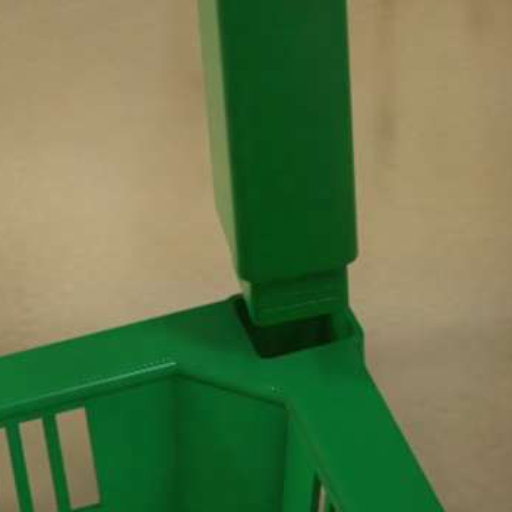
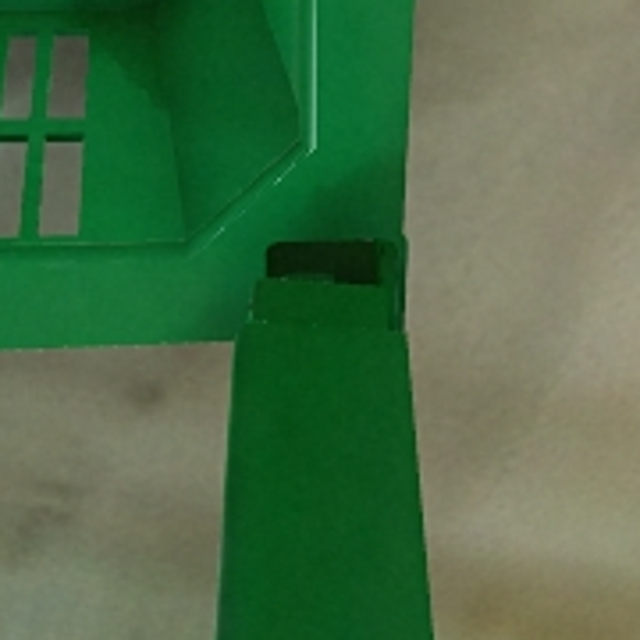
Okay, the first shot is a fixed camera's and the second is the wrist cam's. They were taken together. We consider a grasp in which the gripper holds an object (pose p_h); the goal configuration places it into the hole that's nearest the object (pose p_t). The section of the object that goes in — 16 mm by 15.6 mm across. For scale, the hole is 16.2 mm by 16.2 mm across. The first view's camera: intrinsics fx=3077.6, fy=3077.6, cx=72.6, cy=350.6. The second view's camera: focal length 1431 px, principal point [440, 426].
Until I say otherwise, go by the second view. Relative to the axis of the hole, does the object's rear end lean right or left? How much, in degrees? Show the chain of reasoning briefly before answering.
Leading end at [314, 334]
30 mm back along its center line: [315, 505]
If it were straight, that would be at [334, 507]
The difference has a component of 18.8 px left
At about 9.58 px/mm, that's 18.8 / 9.58 = 2.0 mm
Its rear end leans asin(2.0 / 30) = 4° that way, so its leading end points right
So: 4° left
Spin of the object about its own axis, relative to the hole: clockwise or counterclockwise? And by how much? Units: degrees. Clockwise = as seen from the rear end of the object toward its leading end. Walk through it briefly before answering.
Across its leading end, its midline runs from [249, 329] to [378, 338]
Matched to the hole, that would run from [248, 334] to [378, 334]
So it's rolled about 5° clockwise
So: 5° clockwise
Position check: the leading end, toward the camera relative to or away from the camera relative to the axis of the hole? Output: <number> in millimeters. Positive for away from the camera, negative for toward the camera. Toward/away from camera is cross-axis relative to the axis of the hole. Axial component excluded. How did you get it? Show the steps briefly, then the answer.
The second view: leading end at [314, 334], hole at [331, 295]
The first view: leading end at [291, 286], hole at [293, 317]
Let g be the gap along the axis, d the offset away from the second view's camera, and s the offset to the right in the second view
s ≈ -2.7 mm
In the second view it looks 4.4 mm out along the axis: 0.59 g + 0.81 d + 0.01 s = 4.4
In the first view it looks 0.1 mm across the axis (right is positive): 0.93 d - 0.37 s = 0.1
Solving: g = 8.8 mm, d = -1.0 mm
So: -1.0
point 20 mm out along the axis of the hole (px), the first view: [285, 219]
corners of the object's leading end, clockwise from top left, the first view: [232, 264], [327, 245], [351, 309], [254, 329]
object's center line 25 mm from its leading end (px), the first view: [283, 167]
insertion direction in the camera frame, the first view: [0.10, 0.76, 0.64]
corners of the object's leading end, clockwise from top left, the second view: [252, 275], [385, 285], [371, 388], [245, 380]
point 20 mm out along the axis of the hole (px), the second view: [345, 396]
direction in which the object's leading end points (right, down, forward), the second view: [-0.07, -0.64, 0.76]
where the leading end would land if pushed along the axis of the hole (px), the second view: [309, 291]
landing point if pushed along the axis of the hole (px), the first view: [294, 329]
